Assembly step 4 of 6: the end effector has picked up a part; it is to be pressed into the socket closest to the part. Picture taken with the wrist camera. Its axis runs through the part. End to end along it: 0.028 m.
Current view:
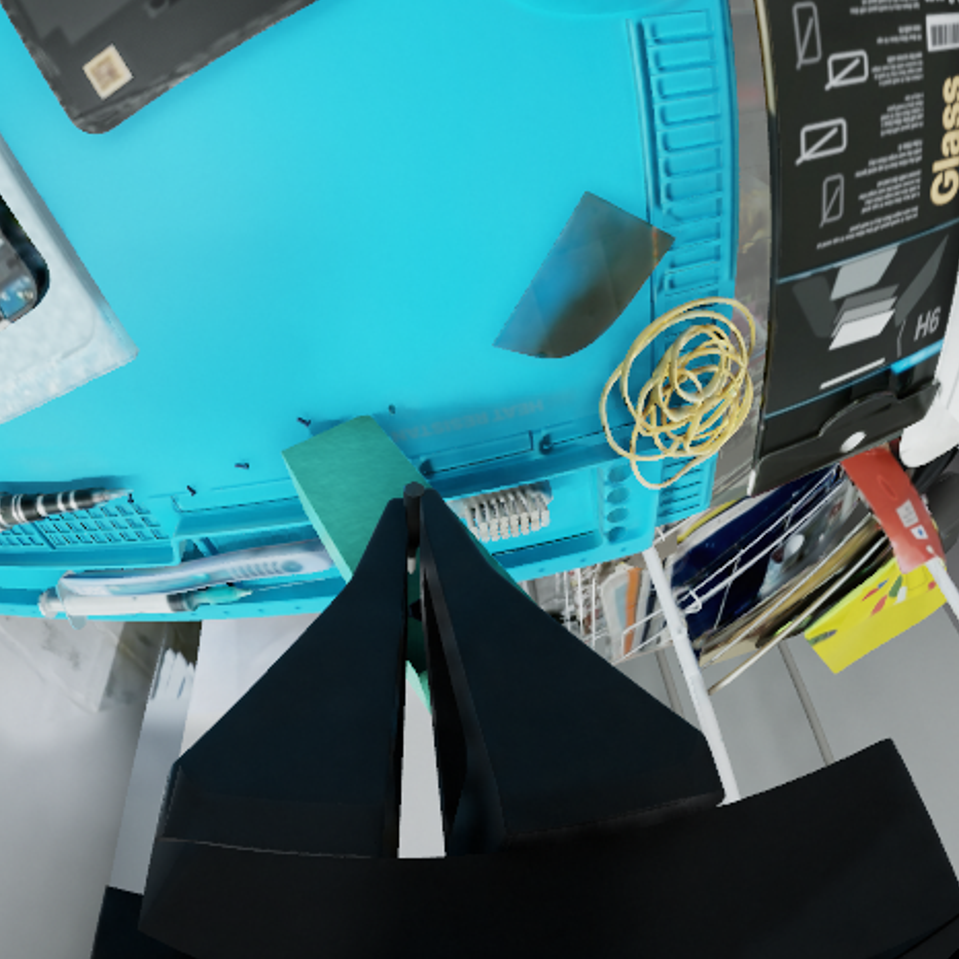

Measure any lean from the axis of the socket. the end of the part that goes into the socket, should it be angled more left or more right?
right

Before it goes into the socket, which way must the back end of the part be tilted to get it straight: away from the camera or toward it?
The back end must be tilted 2° away from the camera.

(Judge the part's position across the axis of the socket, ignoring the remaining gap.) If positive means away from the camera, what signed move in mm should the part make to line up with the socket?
-9.3 mm

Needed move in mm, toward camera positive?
9.3 mm
